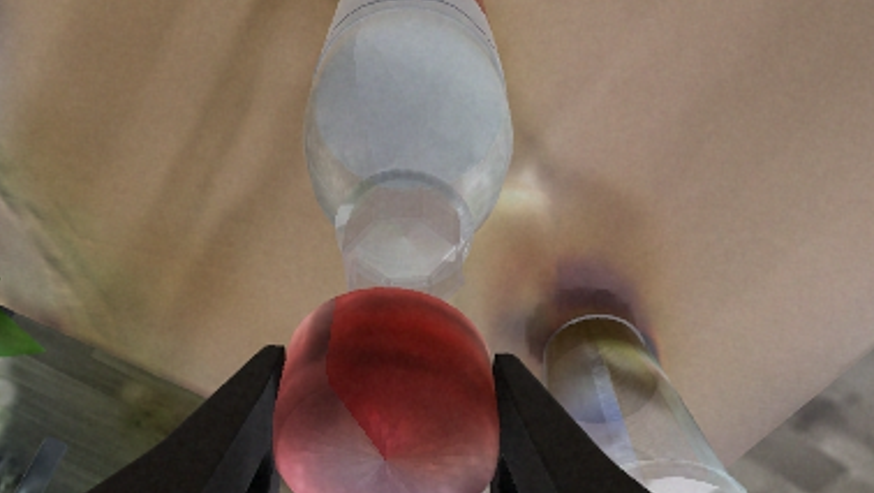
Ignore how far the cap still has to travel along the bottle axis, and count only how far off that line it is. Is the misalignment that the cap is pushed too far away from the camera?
No
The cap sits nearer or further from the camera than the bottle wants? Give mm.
Nearer, 10.9 mm.
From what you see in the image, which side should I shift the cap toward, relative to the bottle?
The right
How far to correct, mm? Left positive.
-1.9 mm
